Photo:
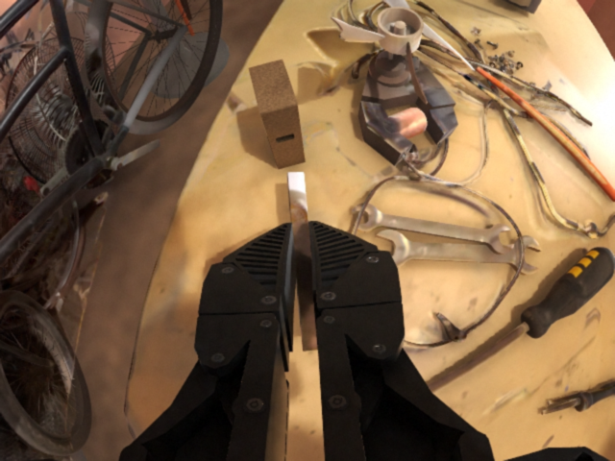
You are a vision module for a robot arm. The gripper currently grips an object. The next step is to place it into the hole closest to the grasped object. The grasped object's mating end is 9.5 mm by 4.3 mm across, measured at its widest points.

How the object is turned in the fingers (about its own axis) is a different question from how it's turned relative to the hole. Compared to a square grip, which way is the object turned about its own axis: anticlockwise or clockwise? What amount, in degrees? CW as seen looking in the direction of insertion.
Hard to tell from this view: probably between 26° clockwise and 1° anticlockwise. A closer look or another angle would help.

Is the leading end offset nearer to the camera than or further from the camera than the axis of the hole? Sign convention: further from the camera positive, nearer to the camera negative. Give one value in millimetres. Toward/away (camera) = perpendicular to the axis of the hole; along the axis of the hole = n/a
6.3

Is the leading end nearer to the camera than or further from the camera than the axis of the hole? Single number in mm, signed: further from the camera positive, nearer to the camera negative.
6.3

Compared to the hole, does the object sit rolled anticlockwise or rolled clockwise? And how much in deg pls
Hard to tell from this view: somewhere between 22° clockwise and 6° anticlockwise. I'd look again from closer, or from another side.

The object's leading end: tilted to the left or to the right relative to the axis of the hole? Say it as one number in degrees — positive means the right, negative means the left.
10

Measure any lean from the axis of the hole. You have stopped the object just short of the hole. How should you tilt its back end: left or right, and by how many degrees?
Right, 10°

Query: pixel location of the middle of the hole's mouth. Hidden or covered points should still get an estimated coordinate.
(285, 138)

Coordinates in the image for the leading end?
(295, 173)

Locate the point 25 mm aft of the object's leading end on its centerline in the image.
(299, 215)

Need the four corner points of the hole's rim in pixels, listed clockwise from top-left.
(275, 138), (293, 133), (294, 138), (276, 143)

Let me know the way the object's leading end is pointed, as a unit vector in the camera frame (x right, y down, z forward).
[-0.09, -0.97, 0.24]

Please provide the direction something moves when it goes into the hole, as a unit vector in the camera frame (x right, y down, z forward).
[-0.26, -0.93, 0.25]

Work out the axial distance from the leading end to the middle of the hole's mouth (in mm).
20.4

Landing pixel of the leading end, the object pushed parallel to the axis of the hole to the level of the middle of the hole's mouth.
(286, 143)

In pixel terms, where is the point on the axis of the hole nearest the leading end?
(294, 168)

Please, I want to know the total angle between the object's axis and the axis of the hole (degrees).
10
